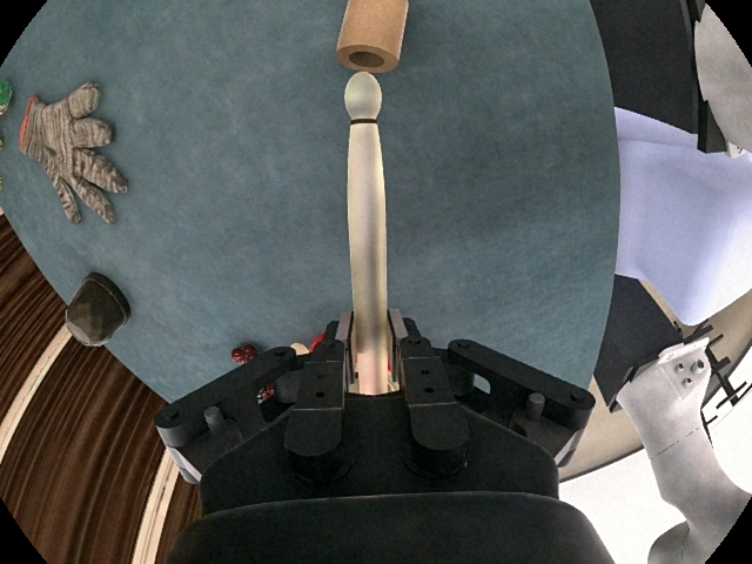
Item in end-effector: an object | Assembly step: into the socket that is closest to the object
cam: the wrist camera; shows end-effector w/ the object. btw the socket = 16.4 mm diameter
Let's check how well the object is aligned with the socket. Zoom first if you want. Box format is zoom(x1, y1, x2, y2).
zoom(200, 0, 430, 230)
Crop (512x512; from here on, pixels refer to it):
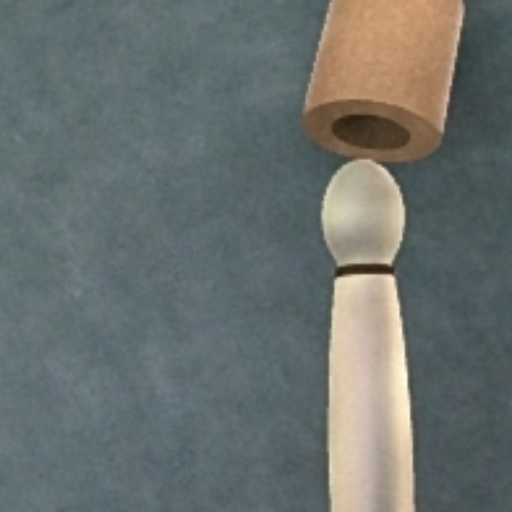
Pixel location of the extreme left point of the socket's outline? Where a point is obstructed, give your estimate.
(330, 127)
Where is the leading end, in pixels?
(361, 160)
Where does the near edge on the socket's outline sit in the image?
(374, 115)
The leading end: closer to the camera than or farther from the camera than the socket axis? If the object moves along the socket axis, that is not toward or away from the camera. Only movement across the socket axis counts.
closer
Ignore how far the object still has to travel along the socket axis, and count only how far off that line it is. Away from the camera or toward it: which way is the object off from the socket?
toward
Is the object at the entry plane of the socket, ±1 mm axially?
no
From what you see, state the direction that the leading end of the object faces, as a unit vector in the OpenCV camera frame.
[-0.03, -0.91, -0.41]
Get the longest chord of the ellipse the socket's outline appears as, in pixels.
81
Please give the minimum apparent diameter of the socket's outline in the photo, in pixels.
35
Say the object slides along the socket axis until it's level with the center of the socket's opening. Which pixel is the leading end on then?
(372, 108)
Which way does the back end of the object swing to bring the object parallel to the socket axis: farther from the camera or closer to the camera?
closer
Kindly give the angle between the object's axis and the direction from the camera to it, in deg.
74
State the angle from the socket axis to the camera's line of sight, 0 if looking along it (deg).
62
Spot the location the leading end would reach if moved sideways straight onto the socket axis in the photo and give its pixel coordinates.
(361, 182)
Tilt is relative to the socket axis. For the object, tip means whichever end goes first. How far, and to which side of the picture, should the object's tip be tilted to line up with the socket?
11° to the right
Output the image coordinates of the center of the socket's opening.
(370, 132)
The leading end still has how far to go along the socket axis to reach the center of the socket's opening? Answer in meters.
0.012 m
